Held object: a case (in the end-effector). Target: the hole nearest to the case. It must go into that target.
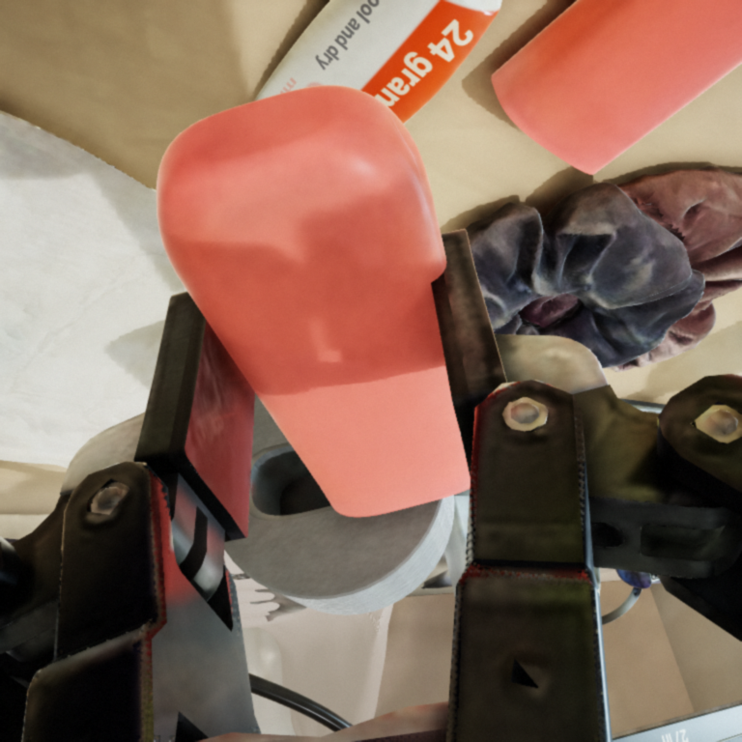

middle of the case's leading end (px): (409, 469)
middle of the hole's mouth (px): (323, 472)
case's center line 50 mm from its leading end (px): (364, 368)
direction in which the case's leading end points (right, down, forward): [0.22, 0.49, 0.84]
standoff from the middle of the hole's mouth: 20 mm
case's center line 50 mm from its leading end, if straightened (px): (375, 388)
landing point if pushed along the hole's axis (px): (419, 492)
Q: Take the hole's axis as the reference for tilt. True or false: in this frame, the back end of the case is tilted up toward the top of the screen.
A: True
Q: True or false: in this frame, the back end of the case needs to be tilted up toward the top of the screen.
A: False
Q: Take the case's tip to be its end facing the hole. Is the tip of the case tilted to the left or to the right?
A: The tip is tilted to the right.
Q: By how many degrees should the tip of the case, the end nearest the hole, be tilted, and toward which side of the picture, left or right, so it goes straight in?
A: 2.5° to the left
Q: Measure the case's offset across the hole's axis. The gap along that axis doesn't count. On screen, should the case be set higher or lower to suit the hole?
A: higher
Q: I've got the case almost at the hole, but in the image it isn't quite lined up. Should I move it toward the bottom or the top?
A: top
